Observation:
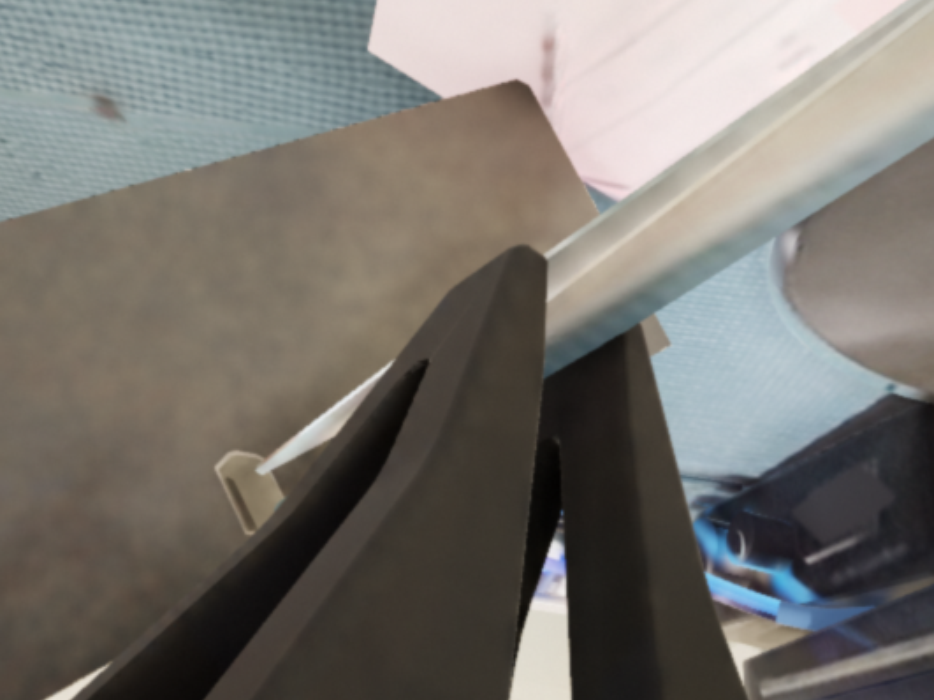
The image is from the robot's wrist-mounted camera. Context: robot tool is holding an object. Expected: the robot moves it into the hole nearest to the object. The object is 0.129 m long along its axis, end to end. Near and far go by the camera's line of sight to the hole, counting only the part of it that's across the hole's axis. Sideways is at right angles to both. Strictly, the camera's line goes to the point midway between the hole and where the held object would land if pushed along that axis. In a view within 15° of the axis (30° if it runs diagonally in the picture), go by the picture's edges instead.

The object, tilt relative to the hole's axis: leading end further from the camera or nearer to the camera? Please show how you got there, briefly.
Leading end at (268, 490)
50 mm back along its center line: (420, 391)
If it were straight, that would be at (413, 414)
The difference has a component of 17.2 px further from the camera
At about 6.66 px/mm, that's 17.2 / 6.66 = 2.6 mm
Its rear end leans asin(2.6 / 50) = 3° that way, so its leading end points nearer to the camera
Answer: nearer
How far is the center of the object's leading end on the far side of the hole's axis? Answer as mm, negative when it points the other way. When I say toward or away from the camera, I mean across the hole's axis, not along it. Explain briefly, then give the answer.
Leading end at (268, 490), hole at (255, 495)
Gap along the axis ≈ 5.3 mm
Pushed straight in, it lands at (257, 495)
Its miss has a component of 1.8 px further from the camera
Scale that way ≈ 5.47 px/mm
Offset = 1.8 / 5.47 = 0.3 mm
Answer: 0.3
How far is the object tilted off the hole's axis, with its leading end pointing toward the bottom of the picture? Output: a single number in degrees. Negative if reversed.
2
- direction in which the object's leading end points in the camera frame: [-0.47, 0.39, 0.79]
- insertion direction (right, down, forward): [-0.45, 0.33, 0.83]
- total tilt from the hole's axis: 4°
